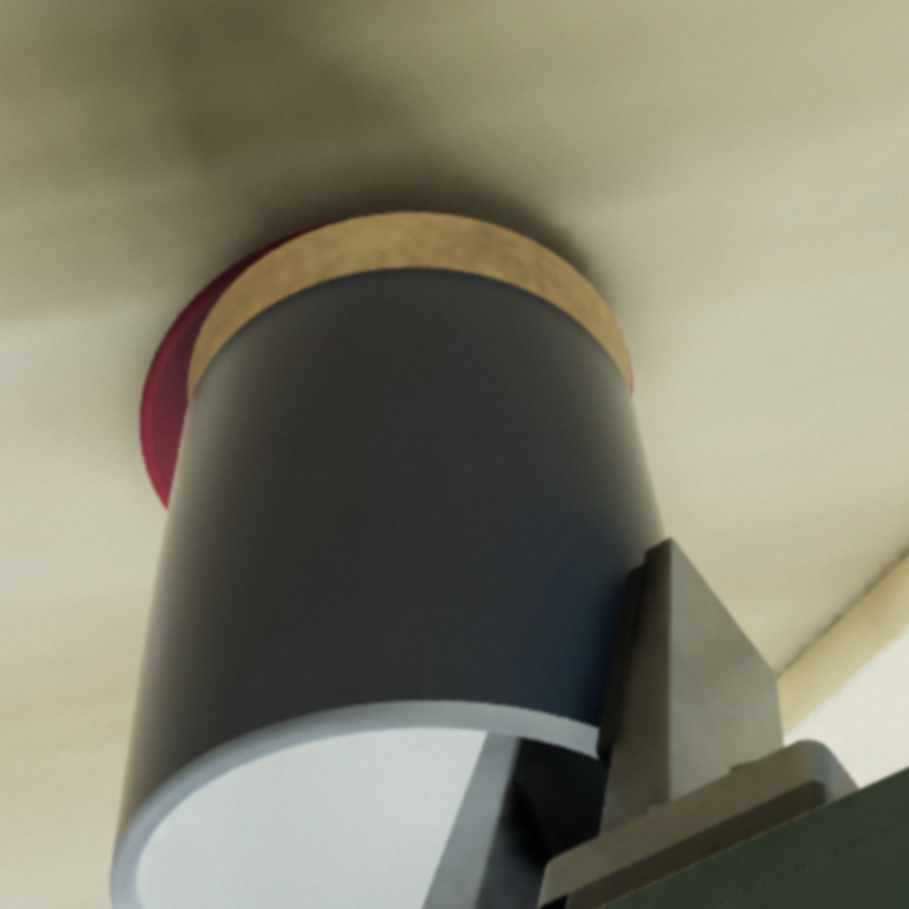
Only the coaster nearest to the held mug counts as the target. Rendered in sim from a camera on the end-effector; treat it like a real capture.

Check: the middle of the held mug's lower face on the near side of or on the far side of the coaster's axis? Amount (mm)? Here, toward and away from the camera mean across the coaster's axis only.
11.7 mm to the near side

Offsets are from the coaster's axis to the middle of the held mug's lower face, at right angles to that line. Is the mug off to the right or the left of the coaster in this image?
The right

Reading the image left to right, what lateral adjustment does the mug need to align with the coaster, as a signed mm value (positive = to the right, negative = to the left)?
-4.4 mm

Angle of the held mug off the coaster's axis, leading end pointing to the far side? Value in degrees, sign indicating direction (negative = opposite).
1.1

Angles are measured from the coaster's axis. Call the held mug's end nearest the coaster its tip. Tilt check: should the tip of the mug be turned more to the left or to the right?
left

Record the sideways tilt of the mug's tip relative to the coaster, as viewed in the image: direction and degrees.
Right, 5.9°
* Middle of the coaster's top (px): [390, 432]
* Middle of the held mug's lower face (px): [409, 399]
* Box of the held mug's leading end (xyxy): [190, 209, 629, 555]
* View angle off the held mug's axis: 38.9 degrees
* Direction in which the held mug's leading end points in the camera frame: [-0.01, -0.67, 0.75]
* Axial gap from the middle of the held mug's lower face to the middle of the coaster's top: 5.8 mm
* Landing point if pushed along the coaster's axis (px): [405, 378]
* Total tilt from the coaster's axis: 6.0 degrees
